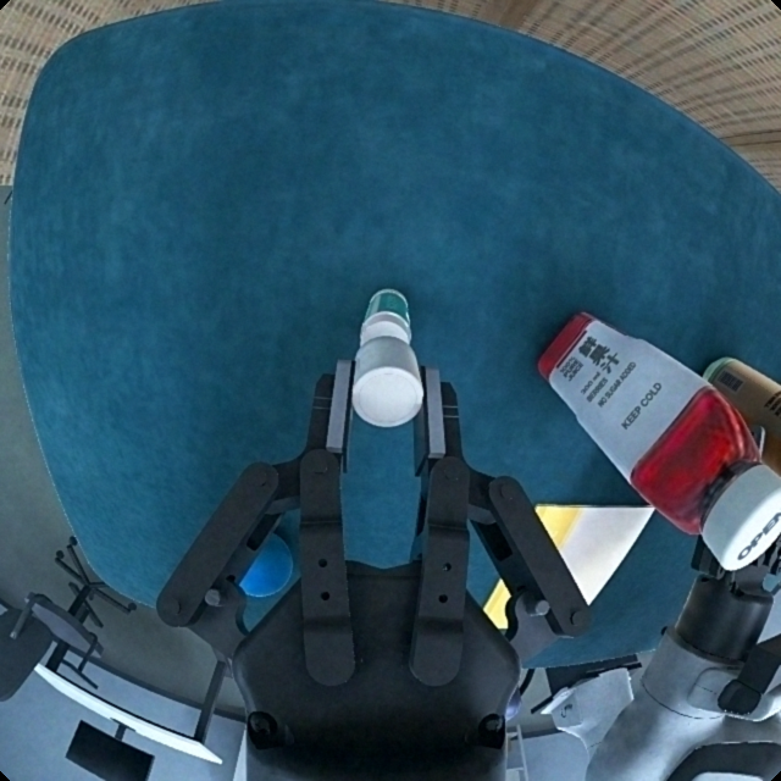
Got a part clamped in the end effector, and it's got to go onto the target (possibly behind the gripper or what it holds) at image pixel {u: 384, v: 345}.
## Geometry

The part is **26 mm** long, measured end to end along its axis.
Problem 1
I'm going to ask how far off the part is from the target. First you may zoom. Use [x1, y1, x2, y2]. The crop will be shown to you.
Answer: [330, 300, 460, 430]
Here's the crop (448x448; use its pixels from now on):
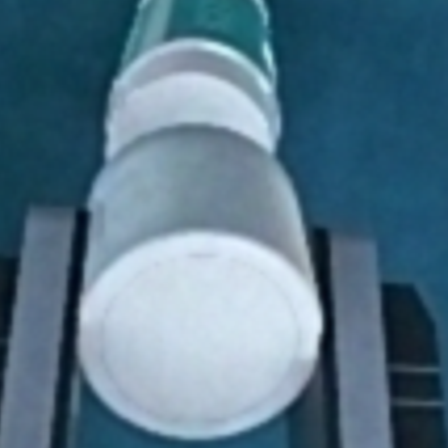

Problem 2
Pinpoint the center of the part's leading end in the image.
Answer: (192, 220)

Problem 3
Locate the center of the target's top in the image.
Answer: (189, 155)

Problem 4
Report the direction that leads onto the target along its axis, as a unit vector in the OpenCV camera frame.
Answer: [0.02, -0.41, 0.91]

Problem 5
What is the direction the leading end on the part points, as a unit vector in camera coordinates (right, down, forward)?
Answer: [-0.04, -0.53, 0.84]

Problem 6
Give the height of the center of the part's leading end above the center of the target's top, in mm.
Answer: 17.7

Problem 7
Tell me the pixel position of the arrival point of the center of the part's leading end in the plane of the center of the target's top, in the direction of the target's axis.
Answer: (196, 173)

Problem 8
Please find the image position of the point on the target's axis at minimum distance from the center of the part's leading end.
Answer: (184, 200)

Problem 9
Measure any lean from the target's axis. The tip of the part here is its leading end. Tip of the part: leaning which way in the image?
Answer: Left

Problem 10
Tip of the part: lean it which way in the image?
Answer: Right

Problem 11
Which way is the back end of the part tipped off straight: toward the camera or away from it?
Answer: The back end is tipped away from the camera.

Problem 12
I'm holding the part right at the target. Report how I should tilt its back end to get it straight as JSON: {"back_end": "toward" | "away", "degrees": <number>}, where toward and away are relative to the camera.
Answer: {"back_end": "toward", "degrees": 8}

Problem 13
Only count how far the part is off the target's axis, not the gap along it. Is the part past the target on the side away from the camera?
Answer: Yes
